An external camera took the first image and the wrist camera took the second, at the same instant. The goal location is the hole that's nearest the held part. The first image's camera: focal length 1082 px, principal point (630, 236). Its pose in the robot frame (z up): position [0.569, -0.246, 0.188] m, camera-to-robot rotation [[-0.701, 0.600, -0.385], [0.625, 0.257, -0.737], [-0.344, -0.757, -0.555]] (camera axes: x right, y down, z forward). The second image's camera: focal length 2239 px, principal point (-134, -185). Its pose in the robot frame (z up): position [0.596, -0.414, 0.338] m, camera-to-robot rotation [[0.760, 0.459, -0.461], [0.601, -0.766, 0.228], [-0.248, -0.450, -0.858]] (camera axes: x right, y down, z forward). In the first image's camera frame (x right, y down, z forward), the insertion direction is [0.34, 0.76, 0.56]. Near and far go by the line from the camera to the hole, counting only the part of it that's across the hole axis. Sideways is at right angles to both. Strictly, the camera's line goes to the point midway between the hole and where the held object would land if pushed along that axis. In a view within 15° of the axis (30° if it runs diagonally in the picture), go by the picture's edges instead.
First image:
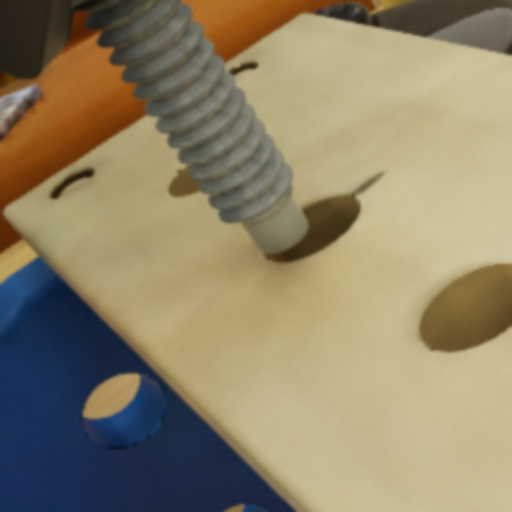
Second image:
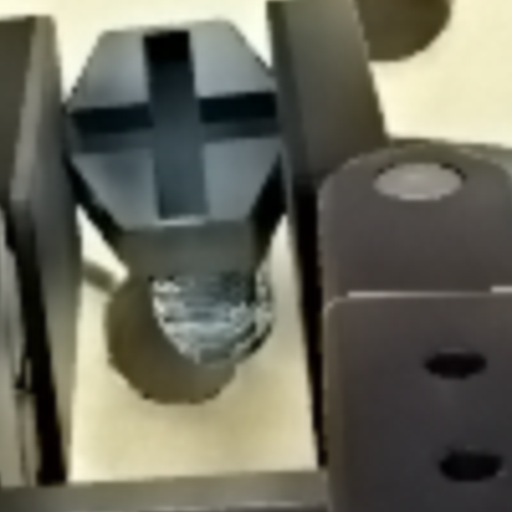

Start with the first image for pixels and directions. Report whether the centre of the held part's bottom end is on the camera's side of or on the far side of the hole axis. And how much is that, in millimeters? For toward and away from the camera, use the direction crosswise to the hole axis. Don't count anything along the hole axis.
Camera's side, 3 mm
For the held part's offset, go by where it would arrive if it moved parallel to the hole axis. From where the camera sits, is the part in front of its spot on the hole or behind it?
in front
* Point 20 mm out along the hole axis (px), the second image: (148, 271)
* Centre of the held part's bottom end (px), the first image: (285, 237)
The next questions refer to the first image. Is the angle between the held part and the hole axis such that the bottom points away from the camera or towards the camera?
Away
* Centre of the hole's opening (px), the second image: (177, 328)
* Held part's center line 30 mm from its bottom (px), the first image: (161, 50)
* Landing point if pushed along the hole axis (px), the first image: (292, 248)
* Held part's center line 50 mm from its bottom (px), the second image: (175, 129)
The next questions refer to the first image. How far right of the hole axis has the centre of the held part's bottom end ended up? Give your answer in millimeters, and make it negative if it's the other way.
-4
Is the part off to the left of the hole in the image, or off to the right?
It's off to the left.
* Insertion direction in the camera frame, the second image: [0.25, 0.45, 0.86]
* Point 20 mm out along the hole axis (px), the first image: (234, 108)
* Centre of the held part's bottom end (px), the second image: (221, 332)
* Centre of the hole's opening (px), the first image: (312, 226)
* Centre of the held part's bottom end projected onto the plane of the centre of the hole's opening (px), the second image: (224, 337)
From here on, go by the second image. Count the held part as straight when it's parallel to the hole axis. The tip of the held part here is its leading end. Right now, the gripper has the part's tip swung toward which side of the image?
Left
